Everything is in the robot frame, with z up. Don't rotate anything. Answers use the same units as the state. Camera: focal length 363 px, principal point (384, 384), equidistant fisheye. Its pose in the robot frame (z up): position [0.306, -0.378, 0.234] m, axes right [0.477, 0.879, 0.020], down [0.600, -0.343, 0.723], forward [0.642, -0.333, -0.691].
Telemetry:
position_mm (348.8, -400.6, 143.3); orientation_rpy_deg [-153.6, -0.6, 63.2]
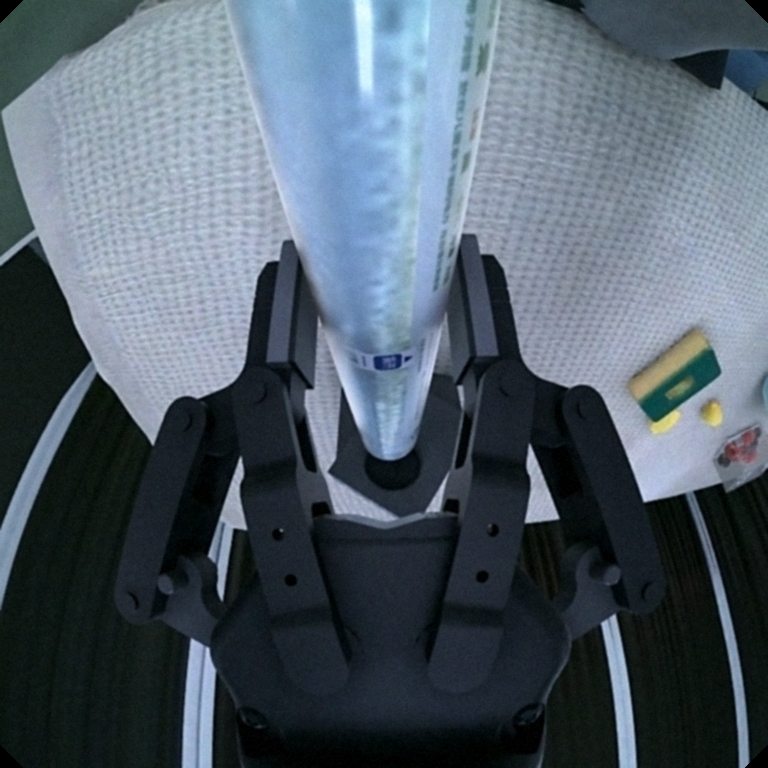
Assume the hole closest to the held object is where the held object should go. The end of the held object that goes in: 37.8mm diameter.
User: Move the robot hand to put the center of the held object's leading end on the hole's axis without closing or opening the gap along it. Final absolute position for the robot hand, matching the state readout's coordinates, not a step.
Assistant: (355.3, -401.8, 160.2)
